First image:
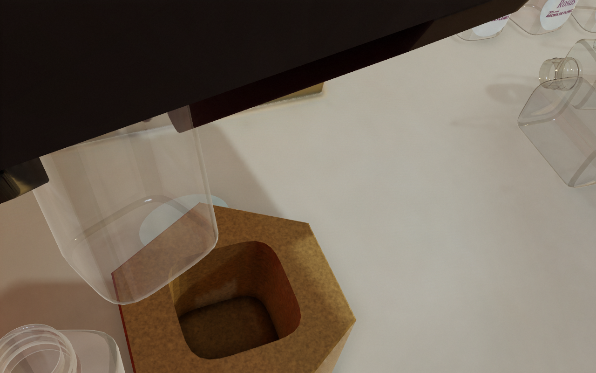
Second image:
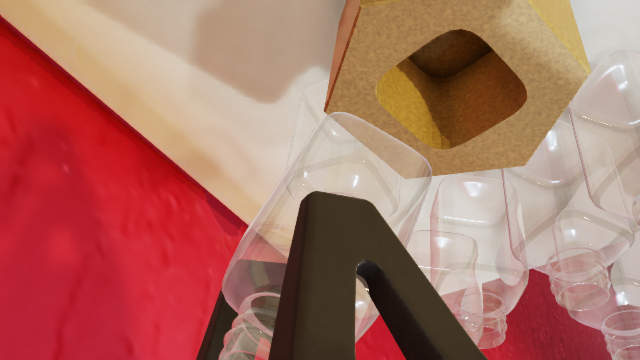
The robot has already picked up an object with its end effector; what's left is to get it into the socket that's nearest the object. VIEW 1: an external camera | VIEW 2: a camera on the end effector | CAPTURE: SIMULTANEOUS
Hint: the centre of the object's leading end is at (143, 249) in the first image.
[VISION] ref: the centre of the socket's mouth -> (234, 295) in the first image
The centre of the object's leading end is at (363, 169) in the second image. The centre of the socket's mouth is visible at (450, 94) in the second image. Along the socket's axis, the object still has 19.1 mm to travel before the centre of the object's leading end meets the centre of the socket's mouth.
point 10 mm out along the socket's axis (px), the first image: (236, 275)
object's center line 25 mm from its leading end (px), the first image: (114, 160)
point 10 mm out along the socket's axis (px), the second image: (451, 121)
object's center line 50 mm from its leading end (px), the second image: (277, 334)
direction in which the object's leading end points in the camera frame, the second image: [0.36, -0.60, 0.72]
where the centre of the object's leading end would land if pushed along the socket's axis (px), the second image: (368, 117)
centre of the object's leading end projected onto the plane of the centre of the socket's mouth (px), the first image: (149, 291)
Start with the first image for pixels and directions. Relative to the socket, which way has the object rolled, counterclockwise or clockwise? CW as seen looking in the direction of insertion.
counterclockwise
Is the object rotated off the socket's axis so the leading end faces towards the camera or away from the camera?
towards
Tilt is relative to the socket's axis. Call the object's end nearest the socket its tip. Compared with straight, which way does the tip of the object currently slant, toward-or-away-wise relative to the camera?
Toward the camera
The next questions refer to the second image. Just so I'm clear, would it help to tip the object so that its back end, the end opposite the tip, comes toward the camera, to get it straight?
No
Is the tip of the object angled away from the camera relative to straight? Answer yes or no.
yes
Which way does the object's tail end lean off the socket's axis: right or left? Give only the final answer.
left
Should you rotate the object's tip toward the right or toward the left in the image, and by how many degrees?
Toward the left, 14°
